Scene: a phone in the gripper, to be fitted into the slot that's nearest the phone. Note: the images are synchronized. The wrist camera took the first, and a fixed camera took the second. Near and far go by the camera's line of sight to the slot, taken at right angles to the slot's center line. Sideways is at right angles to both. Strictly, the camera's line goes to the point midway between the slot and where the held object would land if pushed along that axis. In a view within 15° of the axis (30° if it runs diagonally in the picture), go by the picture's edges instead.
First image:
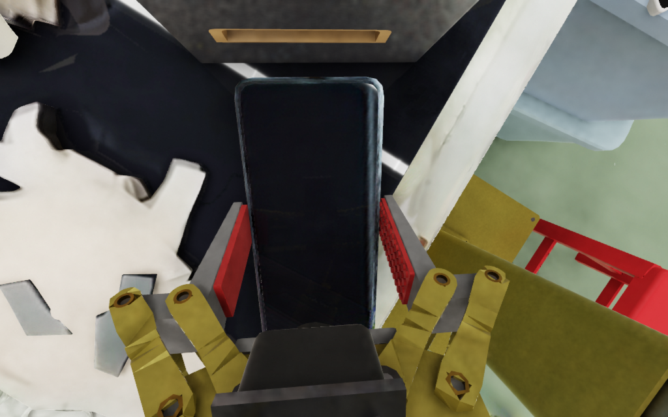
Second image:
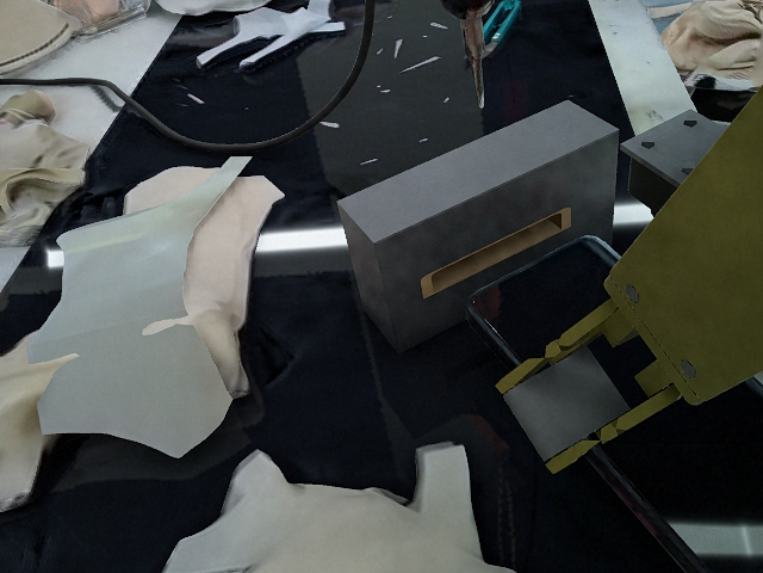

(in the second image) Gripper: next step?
Tilt the phone's back end 2.9° up in the image and 4.3° toward the camera, pivoting on its leading end. Roll it 2.3° clockwise, as seen from its back end. Move the phone 1.9 mm down in the image and 1.0 mm toward the camera. Then guide it straight in.
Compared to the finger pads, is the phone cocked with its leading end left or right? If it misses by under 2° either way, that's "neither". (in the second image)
neither
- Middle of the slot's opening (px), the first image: [302, 36]
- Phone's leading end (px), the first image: [309, 78]
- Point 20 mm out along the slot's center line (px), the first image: [305, 78]
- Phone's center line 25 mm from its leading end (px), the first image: [311, 128]
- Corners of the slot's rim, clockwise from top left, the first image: [220, 29], [381, 30], [375, 42], [227, 41]
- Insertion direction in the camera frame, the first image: [-0.04, -0.99, -0.16]
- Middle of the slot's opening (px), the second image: [498, 251]
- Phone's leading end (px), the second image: [526, 270]
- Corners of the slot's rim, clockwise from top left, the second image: [430, 274], [561, 211], [561, 229], [433, 292]
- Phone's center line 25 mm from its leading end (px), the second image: [558, 303]
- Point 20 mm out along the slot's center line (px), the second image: [522, 272]
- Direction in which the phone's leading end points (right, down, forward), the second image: [-0.47, -0.61, 0.64]
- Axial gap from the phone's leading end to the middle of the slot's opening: 20.2 mm
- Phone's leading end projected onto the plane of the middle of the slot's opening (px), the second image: [502, 249]
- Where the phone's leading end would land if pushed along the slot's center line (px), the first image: [307, 36]
